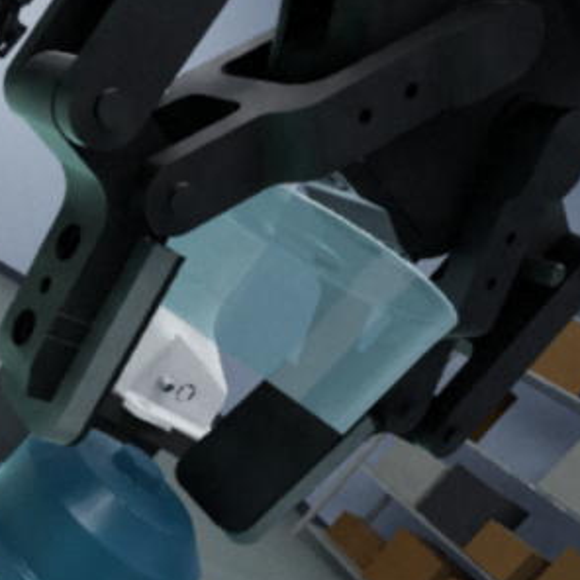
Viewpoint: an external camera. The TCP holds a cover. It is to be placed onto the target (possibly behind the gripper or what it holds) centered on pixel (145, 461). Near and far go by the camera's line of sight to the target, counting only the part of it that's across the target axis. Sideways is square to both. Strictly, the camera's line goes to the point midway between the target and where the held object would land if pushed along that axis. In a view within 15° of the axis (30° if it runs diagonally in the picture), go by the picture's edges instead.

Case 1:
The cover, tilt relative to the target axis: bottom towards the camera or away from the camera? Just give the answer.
towards
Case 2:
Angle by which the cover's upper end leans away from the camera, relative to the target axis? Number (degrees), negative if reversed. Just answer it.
5
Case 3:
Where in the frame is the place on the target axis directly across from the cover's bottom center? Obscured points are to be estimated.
[232, 354]
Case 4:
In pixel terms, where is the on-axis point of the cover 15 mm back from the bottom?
[272, 287]
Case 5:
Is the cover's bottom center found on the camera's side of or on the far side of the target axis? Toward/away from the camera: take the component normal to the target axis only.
camera's side
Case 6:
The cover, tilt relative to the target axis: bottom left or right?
right
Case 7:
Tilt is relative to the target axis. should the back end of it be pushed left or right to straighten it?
right
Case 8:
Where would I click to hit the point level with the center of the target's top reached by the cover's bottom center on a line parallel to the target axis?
[135, 461]
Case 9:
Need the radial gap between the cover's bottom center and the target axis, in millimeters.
5.1
